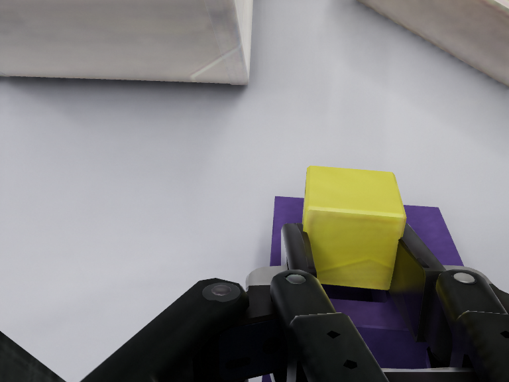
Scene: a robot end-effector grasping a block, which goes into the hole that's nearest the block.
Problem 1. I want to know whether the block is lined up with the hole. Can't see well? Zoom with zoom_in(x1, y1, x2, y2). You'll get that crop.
zoom_in(250, 140, 450, 340)
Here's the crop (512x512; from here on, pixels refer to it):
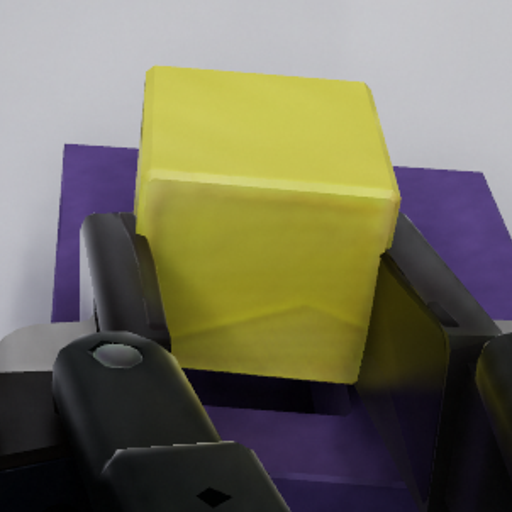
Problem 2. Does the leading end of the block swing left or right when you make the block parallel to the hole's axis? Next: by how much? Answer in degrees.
0°
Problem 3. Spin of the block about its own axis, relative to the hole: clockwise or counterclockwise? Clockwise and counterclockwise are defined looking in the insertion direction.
Clockwise
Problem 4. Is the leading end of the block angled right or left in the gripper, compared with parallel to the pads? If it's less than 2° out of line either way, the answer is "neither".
neither
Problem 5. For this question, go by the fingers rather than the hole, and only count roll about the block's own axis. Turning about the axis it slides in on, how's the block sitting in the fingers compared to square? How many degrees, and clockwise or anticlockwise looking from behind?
7 degrees clockwise
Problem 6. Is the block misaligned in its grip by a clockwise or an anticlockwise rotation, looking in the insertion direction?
Clockwise
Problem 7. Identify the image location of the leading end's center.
[237, 310]
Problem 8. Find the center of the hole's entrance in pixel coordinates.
[222, 333]
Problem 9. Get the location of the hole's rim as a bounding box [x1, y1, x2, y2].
[107, 261, 353, 417]
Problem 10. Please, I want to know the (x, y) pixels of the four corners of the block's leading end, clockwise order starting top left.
[130, 241], [337, 260], [361, 390], [123, 366]
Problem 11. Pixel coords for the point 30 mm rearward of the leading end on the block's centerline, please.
[267, 122]
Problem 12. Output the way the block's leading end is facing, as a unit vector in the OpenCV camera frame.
[-0.03, 0.86, 0.51]
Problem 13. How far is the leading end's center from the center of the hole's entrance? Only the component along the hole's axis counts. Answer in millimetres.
5 mm
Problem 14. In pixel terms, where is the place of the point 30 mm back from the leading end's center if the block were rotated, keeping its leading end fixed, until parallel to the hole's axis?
[267, 124]
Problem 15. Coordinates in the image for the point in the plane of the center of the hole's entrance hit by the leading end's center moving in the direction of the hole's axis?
[233, 335]
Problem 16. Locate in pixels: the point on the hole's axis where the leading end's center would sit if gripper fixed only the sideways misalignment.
[226, 307]
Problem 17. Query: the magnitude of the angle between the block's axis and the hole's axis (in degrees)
1°
